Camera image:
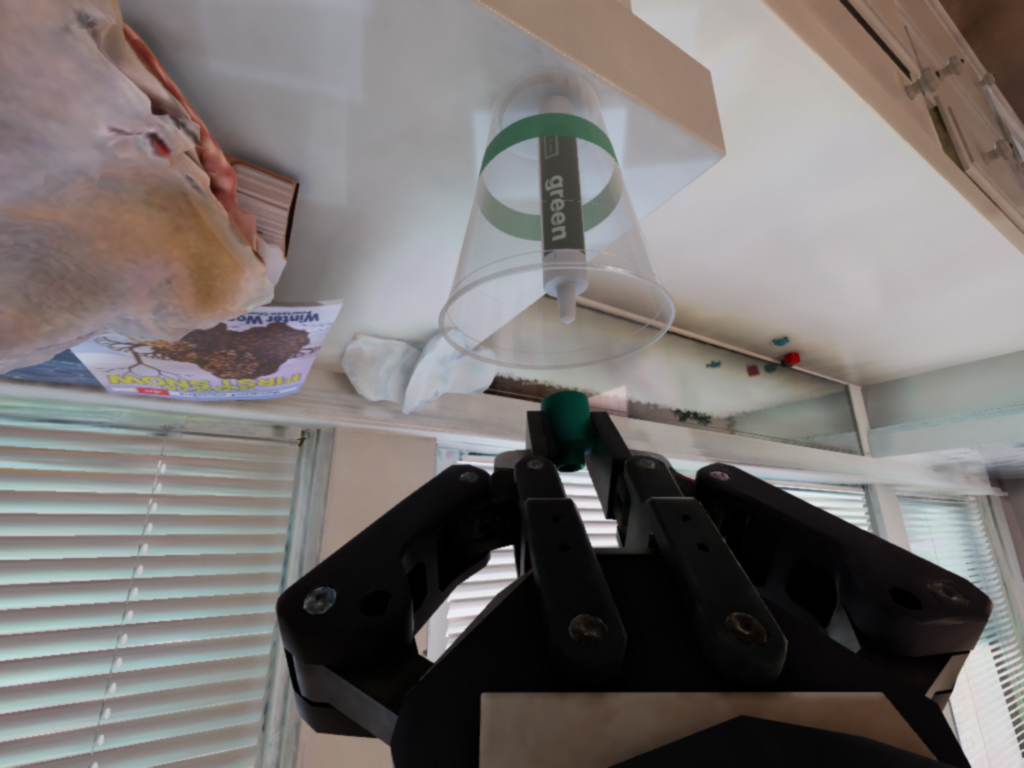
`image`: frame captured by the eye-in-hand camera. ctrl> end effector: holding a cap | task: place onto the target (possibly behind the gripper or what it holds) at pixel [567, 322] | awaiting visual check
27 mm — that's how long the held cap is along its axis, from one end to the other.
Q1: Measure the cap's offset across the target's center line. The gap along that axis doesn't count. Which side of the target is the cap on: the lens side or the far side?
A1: the far side

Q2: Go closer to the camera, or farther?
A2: Closer.

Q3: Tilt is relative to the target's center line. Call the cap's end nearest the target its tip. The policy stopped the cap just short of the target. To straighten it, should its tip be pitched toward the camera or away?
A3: Its tip should be pitched toward the camera.

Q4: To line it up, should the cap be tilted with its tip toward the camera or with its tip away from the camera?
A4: Tilt it 13° with its tip toward the camera.

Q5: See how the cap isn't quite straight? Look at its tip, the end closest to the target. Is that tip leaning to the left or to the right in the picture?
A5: Left

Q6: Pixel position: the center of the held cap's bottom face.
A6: [563, 400]

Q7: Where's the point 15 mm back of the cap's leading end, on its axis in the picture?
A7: [567, 436]

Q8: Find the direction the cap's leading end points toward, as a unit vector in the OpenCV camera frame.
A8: [-0.02, -0.86, 0.52]

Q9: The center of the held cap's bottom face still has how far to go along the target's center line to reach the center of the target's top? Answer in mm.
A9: 29.7 mm

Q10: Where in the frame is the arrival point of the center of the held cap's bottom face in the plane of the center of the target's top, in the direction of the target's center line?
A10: [560, 330]
